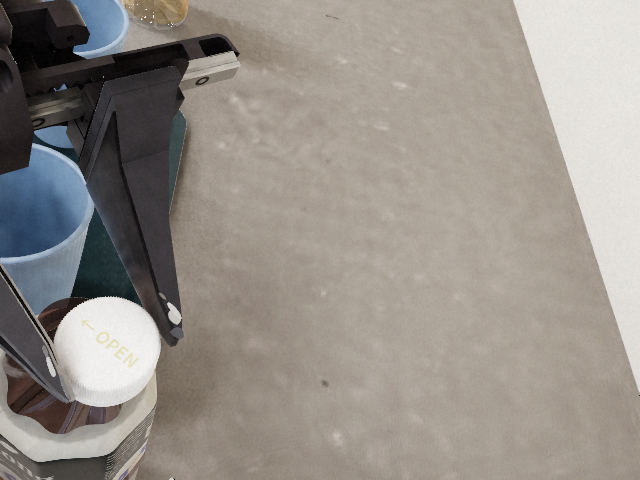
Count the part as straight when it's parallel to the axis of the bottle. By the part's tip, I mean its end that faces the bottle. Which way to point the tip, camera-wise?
Toward the camera.

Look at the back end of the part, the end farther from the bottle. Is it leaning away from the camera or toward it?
Toward it

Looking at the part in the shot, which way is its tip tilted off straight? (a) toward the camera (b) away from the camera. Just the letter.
b

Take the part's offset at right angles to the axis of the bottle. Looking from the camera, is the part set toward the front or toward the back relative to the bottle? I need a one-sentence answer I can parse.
It is set toward the front.

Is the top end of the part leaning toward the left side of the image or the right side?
Right side

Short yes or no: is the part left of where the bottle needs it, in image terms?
No
